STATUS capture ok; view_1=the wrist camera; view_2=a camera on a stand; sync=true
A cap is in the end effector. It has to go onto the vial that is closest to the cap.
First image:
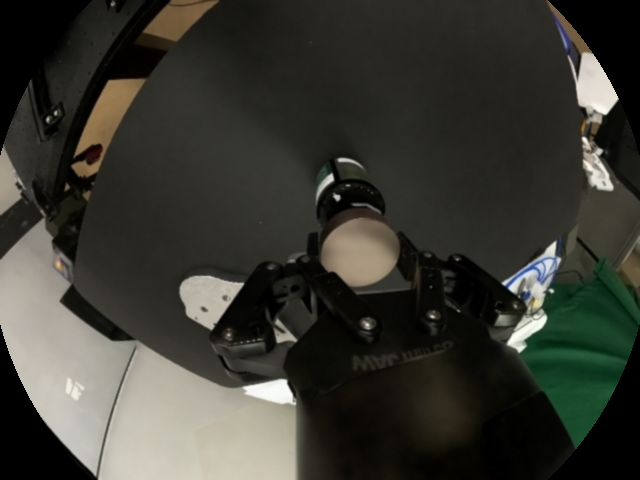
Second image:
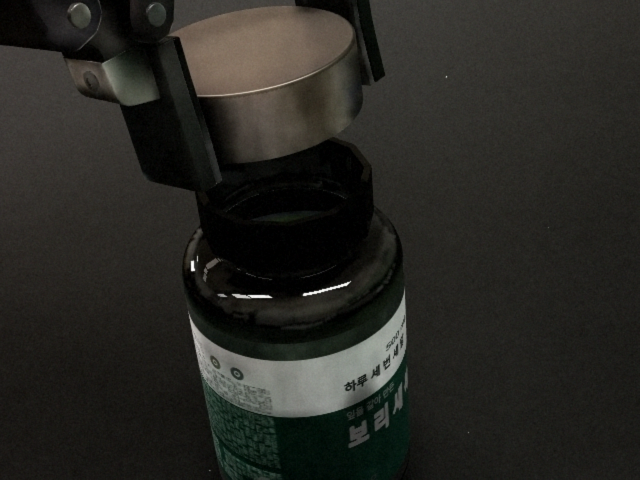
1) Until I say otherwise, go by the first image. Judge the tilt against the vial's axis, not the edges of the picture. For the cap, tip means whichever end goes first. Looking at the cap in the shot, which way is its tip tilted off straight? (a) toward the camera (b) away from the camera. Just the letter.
b
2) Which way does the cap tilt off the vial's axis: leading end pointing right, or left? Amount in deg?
Left, 1°
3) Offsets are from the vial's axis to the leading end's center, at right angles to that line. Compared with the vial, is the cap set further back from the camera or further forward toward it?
Further forward
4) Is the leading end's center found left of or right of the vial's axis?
Left
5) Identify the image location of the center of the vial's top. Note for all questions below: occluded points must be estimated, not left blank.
(356, 229)
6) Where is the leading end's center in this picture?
(356, 242)
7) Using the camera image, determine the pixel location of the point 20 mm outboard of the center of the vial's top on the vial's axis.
(361, 244)
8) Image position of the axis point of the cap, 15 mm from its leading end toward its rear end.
(360, 253)
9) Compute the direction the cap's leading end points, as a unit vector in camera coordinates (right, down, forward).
[-0.03, -0.50, 0.86]
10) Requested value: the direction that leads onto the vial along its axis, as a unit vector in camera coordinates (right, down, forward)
[-0.03, -0.57, 0.82]
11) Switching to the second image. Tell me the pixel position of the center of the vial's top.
(282, 175)
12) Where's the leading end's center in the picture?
(259, 111)
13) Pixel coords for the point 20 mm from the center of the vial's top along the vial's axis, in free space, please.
(275, 109)
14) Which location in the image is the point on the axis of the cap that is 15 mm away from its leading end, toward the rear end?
(248, 58)
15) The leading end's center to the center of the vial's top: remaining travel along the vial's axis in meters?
0.0204 m
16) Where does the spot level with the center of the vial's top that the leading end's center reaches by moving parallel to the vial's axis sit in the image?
(267, 178)
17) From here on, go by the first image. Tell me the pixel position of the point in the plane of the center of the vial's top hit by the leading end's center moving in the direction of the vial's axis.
(352, 227)
